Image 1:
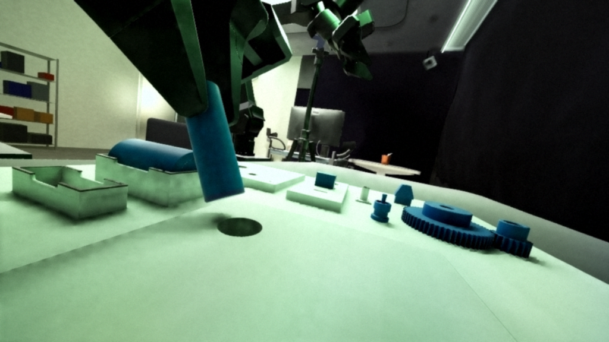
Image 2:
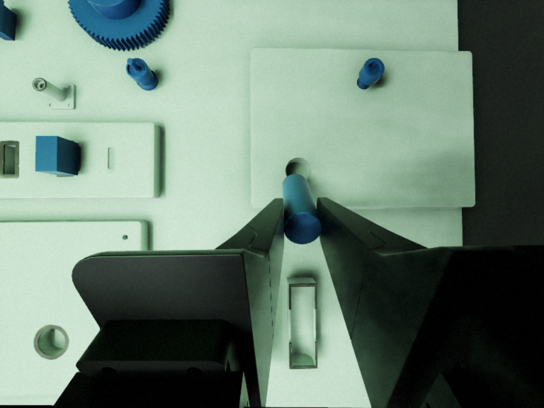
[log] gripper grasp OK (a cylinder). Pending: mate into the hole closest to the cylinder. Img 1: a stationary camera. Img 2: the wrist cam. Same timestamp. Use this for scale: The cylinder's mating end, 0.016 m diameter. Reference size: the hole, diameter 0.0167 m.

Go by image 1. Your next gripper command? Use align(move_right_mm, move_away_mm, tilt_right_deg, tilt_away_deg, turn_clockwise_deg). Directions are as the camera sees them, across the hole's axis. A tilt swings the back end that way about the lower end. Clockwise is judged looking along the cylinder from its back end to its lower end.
align(7.0, -9.2, 20, -19, 0)
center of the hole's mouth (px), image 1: [240, 225]
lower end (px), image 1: [226, 197]
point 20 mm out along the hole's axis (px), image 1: [247, 176]
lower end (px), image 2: [294, 186]
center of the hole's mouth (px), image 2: [298, 170]
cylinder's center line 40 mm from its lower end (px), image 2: [300, 218]
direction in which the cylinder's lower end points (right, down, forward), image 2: [0.02, -0.44, 0.90]
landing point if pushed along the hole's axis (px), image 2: [293, 187]
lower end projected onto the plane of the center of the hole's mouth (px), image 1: [223, 216]
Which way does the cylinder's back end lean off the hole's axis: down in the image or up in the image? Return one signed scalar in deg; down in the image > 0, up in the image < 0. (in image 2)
27
